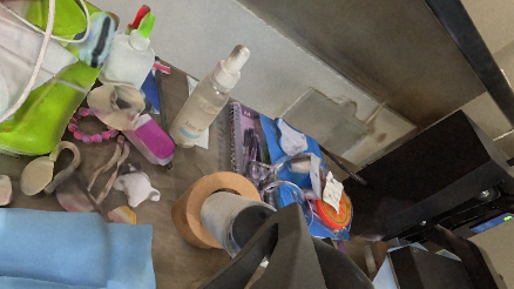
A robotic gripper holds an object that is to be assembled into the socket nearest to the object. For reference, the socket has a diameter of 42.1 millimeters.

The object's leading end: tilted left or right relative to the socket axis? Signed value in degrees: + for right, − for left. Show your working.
Leading end at (222, 213)
50 mm back along its center line: (236, 223)
If it were straight, that would be at (232, 219)
The difference has a component of 3.7 px right
At about 1.26 px/mm, that's 3.7 / 1.26 = 2.9 mm
Its tail end leans asin(2.9 / 50) = 3° that way, so its leading end points left
Answer: -3
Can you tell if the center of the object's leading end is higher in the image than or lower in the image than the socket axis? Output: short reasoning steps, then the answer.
Leading end at (222, 213), socket at (225, 209)
Gap along the axis ≈ 2.6 mm
Pushed straight in, it lands at (221, 212)
Its miss has a component of 2.8 px down in the image
Scale that way ≈ 1.04 px/mm
Offset = 2.8 / 1.04 = 2.7 mm
Answer: Lower
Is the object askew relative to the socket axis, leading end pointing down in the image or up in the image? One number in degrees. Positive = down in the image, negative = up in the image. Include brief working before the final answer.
Leading end at (222, 213)
50 mm back along its center line: (236, 223)
If it were straight, that would be at (232, 219)
The difference has a component of 4.4 px down in the image
At about 1.28 px/mm, that's 4.4 / 1.28 = 3.4 mm
Its tail end leans asin(3.4 / 50) = 4° that way, so its leading end points up in the image
Answer: -4
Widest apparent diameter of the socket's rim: 44 px
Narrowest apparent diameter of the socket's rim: 42 px
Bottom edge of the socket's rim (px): (225, 231)
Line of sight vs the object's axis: 16°
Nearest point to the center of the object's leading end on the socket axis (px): (226, 210)
